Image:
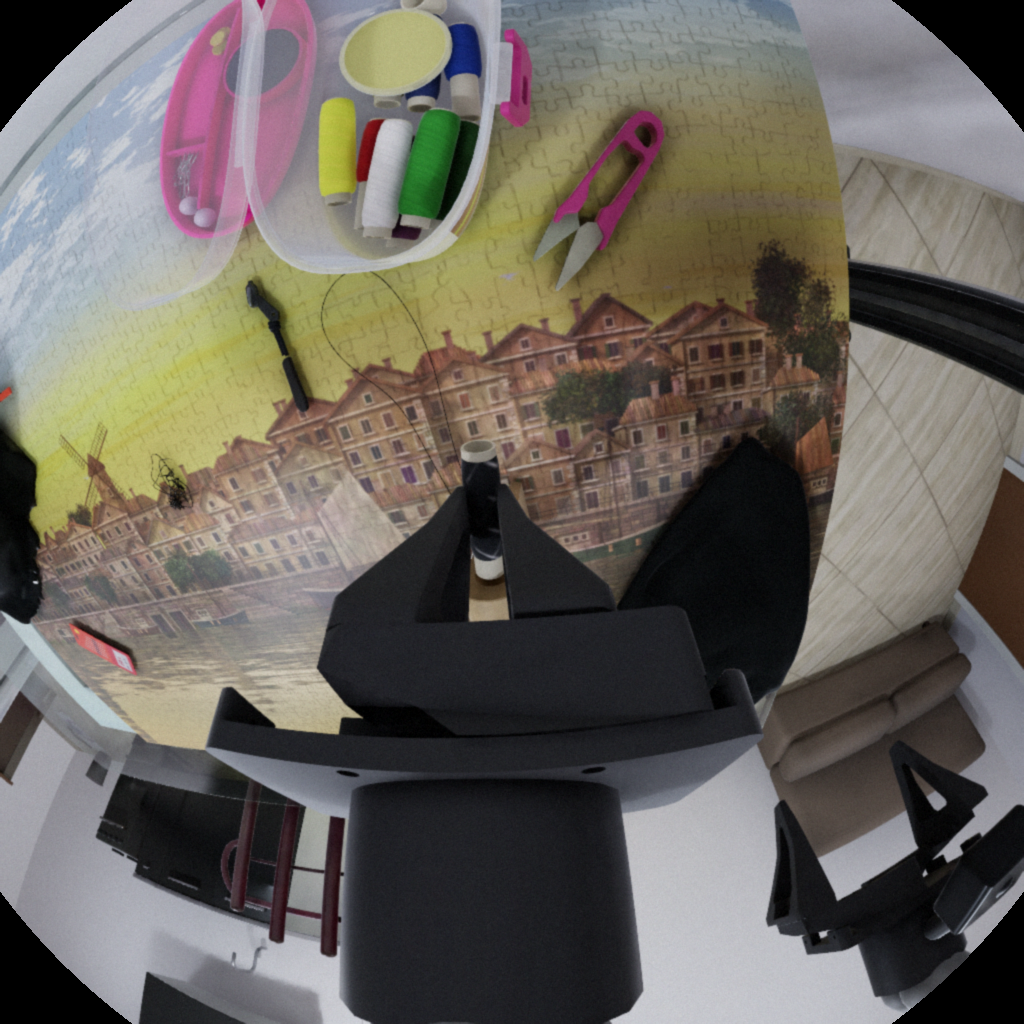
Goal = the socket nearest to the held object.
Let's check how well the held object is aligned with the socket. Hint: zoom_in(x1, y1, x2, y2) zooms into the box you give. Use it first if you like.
zoom_in(380, 460, 570, 650)
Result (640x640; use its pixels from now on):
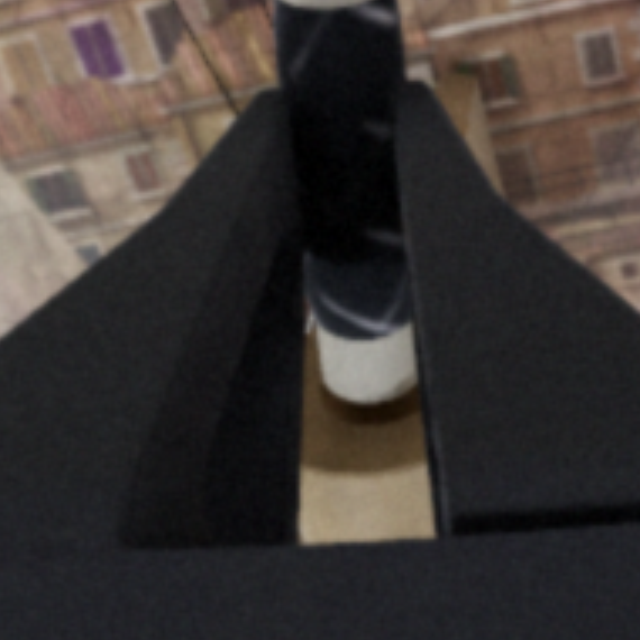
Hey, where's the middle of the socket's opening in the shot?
(384, 380)
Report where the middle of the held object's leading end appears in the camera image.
(372, 369)
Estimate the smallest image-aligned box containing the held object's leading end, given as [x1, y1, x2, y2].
[323, 339, 422, 402]
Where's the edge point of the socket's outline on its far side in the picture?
(372, 342)
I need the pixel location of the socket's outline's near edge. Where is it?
(397, 420)
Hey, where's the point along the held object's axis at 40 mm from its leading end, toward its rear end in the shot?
(341, 64)
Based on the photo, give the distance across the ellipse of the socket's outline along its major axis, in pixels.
132 px
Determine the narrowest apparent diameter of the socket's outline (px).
82 px
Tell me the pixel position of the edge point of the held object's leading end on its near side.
(382, 401)
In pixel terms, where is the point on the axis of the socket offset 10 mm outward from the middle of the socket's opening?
(364, 315)
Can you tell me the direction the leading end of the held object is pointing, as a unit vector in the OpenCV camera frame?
[0.05, 0.85, 0.53]
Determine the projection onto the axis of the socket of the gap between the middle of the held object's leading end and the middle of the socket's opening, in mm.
3.4 mm
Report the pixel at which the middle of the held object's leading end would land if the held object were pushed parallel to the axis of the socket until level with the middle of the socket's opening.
(379, 391)
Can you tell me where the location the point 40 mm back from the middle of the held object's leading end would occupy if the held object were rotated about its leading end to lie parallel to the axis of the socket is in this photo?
(279, 73)
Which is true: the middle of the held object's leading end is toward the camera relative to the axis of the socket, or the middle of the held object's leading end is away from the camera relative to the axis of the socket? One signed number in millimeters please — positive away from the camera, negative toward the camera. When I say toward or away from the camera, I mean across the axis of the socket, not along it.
-1.8
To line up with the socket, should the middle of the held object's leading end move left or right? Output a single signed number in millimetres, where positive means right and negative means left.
1.0
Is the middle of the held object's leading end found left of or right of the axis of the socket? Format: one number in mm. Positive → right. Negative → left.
-1.0
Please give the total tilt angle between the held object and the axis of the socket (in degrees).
9 deg
